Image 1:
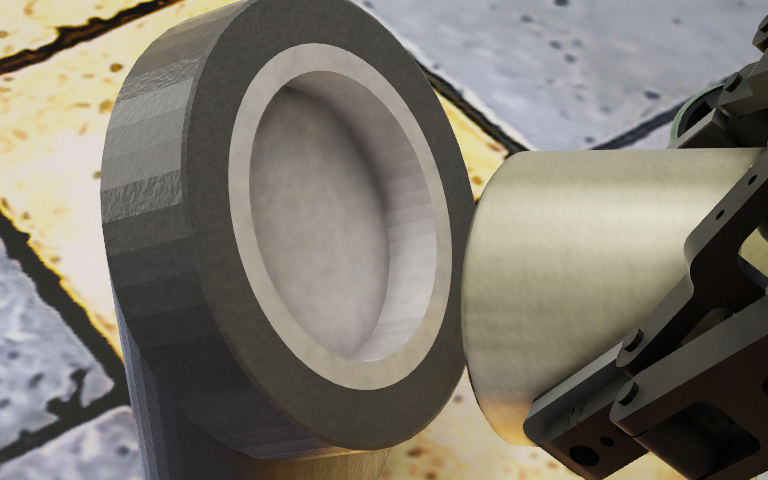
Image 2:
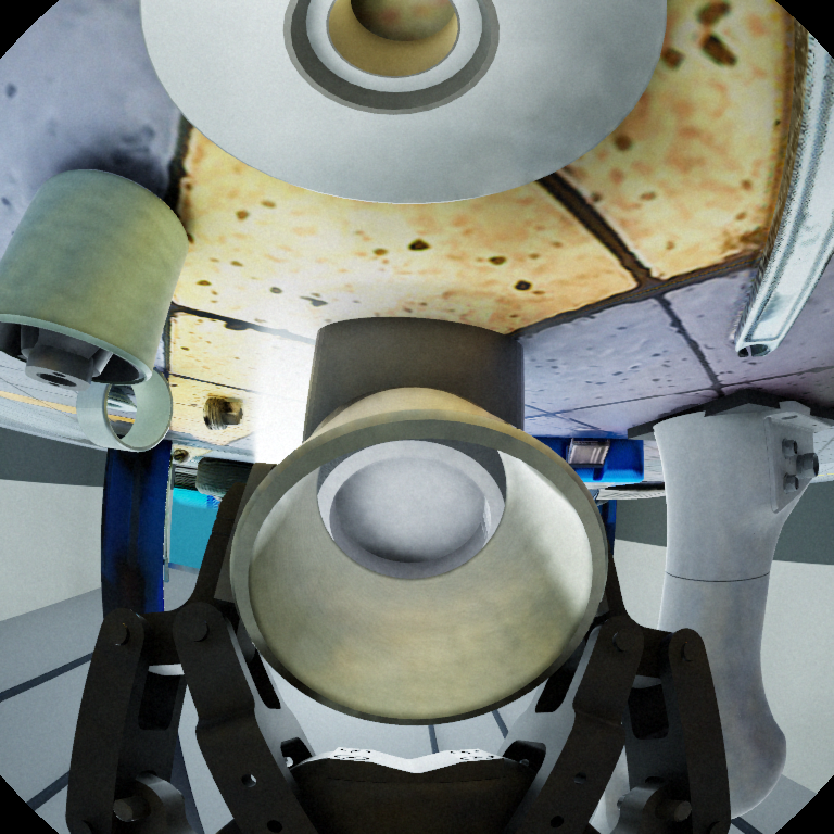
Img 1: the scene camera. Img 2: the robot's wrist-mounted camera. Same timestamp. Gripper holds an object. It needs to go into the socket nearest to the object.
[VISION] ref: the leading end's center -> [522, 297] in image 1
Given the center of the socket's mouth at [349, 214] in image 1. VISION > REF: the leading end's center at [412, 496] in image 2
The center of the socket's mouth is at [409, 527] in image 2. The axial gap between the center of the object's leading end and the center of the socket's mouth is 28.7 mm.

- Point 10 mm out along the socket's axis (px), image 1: [382, 206]
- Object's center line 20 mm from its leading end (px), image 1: [601, 300]
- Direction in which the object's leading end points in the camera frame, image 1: [-0.88, -0.01, 0.48]
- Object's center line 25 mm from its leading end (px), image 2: [415, 529]
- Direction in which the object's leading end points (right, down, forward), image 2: [-0.04, -0.13, 0.99]
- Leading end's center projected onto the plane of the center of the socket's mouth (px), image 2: [412, 455]
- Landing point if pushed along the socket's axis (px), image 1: [424, 316]
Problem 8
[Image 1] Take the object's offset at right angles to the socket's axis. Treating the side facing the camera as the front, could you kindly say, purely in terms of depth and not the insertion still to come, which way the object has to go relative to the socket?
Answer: Toward the front
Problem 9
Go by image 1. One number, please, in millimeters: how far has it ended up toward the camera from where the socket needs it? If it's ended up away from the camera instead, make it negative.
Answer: -21.5 mm
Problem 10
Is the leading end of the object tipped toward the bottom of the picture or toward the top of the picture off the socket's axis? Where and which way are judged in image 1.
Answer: Up
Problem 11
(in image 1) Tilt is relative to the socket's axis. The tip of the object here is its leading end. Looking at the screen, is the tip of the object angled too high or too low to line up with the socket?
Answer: Too high
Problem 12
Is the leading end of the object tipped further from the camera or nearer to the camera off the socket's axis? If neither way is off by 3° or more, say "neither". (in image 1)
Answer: Nearer
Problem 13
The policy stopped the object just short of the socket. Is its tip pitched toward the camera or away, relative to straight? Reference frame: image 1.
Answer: Its tip is pitched toward the camera.
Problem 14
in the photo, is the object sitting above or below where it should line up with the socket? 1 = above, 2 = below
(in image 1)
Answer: 2
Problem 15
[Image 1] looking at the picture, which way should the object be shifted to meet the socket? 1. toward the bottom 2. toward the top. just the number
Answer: 2
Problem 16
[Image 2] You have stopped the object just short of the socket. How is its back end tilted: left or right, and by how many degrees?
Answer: Right, 2°
